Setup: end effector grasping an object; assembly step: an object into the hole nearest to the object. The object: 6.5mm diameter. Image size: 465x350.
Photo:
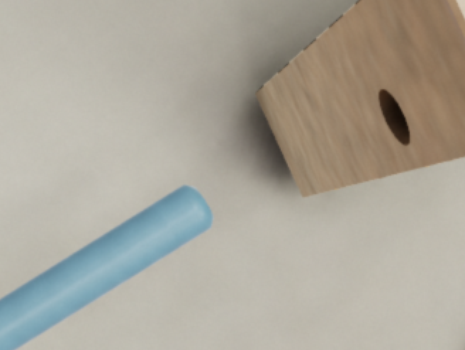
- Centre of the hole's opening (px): (394, 117)
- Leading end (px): (203, 202)
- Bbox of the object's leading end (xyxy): [189, 180, 217, 224]
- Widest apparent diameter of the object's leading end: 52 px
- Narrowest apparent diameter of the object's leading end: 7 px
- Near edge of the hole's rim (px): (403, 113)
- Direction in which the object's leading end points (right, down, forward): [0.85, -0.52, 0.09]
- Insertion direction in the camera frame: [0.91, -0.40, 0.07]
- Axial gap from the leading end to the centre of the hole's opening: 29.3 mm
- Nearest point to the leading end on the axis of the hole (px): (197, 205)
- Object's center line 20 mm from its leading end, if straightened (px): (60, 266)
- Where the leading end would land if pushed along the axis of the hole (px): (409, 110)
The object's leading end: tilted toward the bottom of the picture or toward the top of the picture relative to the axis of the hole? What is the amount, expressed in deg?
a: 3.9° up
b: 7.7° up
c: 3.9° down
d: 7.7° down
b
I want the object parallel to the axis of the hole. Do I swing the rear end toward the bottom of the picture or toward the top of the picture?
Up
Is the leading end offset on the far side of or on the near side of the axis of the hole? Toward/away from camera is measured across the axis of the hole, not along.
Near side
